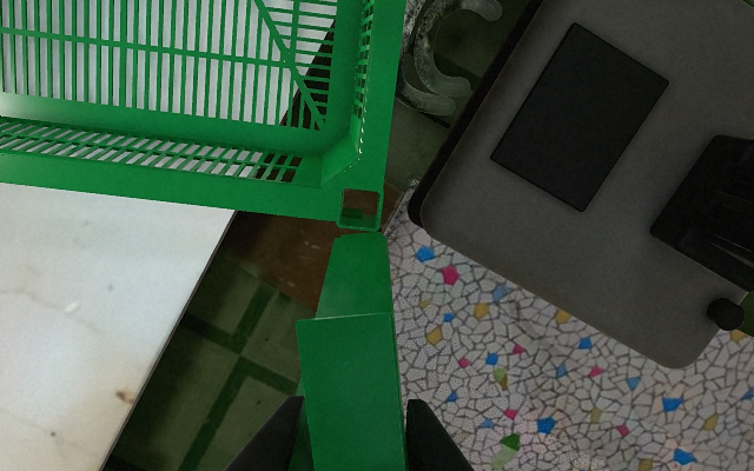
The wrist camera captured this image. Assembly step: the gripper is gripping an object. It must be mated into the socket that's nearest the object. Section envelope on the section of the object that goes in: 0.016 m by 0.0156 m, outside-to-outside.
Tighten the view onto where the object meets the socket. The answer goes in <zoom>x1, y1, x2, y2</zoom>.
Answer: <zoom>280, 150, 430, 300</zoom>
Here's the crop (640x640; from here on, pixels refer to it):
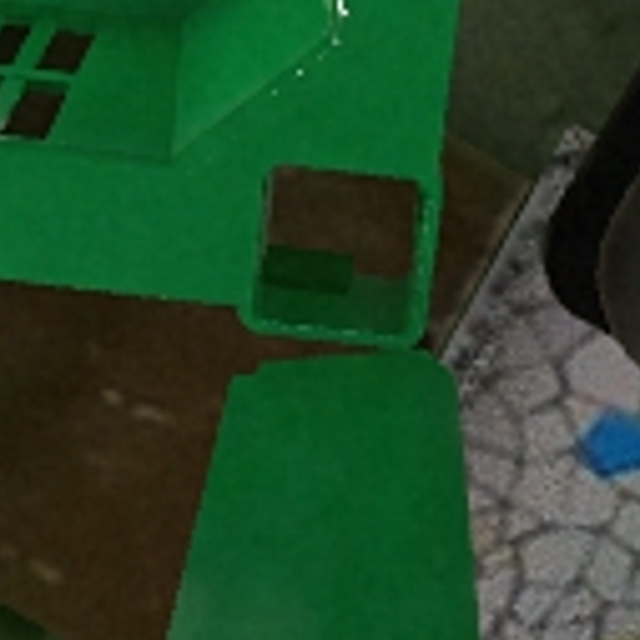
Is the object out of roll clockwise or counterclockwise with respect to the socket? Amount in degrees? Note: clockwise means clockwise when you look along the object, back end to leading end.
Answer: 12° counterclockwise
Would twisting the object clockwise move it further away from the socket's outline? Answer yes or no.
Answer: No
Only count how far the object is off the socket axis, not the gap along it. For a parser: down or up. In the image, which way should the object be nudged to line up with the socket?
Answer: up
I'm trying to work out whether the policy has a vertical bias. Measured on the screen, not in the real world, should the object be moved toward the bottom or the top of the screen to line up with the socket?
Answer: Top
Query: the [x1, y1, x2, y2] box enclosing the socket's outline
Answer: [250, 162, 430, 337]
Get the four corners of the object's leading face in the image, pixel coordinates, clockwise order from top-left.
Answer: [260, 361], [434, 346], [449, 511], [278, 527]
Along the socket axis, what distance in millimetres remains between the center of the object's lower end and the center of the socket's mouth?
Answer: Unclear from nearly end-on: roughly 20 to 48 mm. A side view would help.
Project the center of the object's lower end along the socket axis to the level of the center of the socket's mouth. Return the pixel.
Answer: [361, 358]
